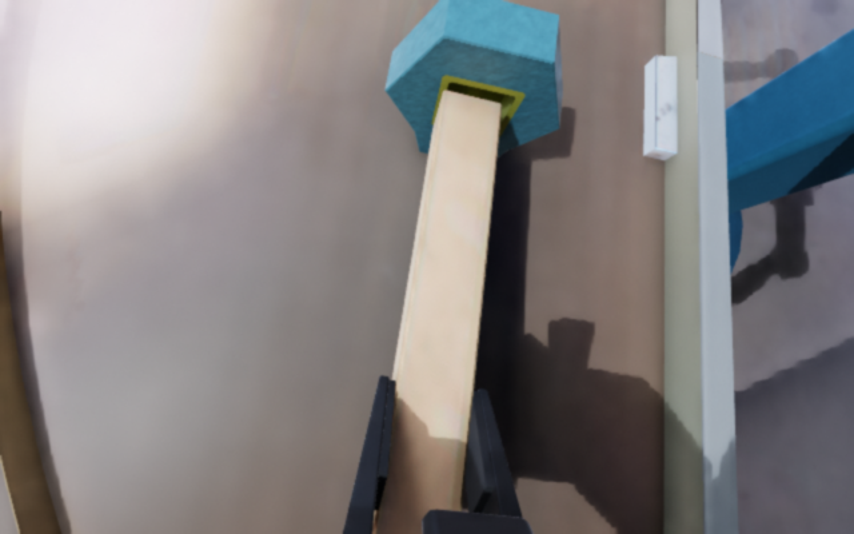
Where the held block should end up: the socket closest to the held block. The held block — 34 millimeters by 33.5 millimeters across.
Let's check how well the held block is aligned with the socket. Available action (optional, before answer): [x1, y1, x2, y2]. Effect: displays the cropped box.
[350, 0, 670, 320]
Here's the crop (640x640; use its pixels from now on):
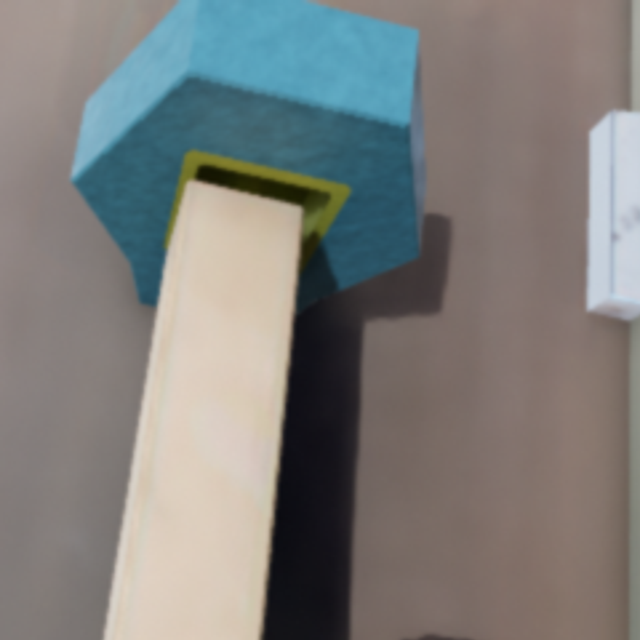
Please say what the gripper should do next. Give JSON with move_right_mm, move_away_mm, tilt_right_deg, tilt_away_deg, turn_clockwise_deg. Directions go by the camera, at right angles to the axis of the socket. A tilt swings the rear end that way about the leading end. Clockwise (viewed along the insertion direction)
{"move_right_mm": 4.6, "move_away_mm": 0.1, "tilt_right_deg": -1, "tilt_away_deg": 5, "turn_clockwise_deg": -1}
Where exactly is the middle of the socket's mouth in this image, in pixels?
(248, 221)
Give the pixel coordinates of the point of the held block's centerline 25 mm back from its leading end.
(221, 305)
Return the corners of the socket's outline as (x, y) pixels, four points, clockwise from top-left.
(199, 162), (333, 193), (289, 269), (177, 245)
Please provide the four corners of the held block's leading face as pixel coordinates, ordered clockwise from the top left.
(187, 176), (306, 205), (267, 280), (165, 256)
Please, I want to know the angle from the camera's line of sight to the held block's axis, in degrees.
50
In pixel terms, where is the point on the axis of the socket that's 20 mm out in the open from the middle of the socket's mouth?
(240, 282)
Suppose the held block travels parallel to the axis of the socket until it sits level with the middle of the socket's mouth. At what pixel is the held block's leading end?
(233, 219)
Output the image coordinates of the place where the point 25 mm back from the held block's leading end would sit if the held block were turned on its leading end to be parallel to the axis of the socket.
(220, 309)
